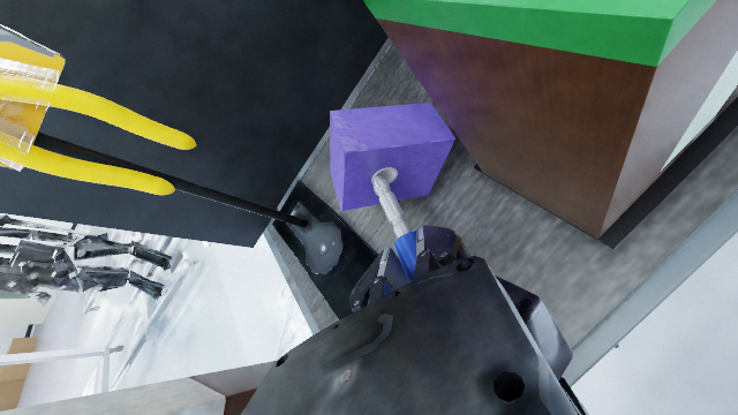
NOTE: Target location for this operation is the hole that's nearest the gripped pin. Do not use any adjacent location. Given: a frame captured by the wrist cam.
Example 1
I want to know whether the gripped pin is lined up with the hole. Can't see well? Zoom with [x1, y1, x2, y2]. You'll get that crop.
[330, 120, 450, 240]
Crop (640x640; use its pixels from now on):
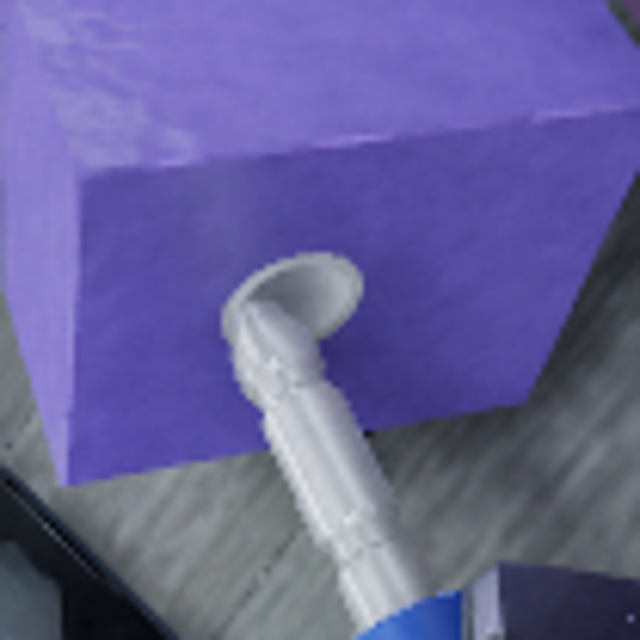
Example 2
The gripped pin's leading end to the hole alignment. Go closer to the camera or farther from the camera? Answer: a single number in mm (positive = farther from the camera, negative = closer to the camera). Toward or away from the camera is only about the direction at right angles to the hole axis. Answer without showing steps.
3
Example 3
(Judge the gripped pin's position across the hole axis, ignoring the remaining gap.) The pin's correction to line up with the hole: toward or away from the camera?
Away
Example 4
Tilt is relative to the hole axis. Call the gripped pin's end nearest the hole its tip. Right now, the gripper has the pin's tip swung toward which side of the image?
Left
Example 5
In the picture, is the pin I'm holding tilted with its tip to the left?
Yes
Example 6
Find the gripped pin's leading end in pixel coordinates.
x=253, y=314
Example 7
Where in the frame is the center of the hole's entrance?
x=292, y=306
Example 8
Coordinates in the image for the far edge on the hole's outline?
x=305, y=338
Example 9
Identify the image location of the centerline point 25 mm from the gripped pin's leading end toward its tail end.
x=321, y=451
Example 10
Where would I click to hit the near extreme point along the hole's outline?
x=278, y=272
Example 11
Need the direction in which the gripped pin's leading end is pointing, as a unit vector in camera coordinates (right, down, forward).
[-0.36, -0.80, 0.48]
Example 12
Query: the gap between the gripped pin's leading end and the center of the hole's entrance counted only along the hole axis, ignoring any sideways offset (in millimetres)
1
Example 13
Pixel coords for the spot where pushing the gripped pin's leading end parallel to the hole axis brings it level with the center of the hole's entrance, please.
x=251, y=310
